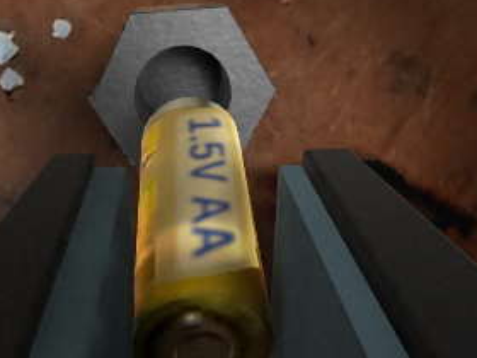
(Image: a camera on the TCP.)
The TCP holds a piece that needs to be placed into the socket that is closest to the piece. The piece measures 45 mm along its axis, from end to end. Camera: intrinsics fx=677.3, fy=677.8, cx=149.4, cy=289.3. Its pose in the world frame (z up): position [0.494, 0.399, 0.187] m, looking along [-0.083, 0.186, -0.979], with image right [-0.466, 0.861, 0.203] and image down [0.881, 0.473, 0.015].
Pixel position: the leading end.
[190, 140]
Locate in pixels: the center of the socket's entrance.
[182, 97]
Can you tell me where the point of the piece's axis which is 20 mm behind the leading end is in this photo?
[194, 214]
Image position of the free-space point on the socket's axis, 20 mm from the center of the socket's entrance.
[185, 114]
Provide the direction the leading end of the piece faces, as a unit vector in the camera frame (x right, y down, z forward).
[0.02, -0.64, 0.77]
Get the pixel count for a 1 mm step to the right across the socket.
5.2
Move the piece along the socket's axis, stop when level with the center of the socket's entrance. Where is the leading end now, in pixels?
[184, 105]
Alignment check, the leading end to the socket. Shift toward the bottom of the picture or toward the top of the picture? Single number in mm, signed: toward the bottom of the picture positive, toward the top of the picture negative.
-2
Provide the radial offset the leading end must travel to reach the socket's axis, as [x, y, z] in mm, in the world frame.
[-1.1, -1.2, 0.5]
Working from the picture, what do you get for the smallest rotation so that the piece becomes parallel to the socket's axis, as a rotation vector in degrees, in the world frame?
[7, -13, -4]
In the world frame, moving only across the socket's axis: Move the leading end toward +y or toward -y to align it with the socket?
-y
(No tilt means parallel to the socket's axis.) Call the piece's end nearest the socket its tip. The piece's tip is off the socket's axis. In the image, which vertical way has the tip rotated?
Up
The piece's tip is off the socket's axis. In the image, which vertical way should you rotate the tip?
Down
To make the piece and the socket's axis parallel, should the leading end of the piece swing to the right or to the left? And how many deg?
0°
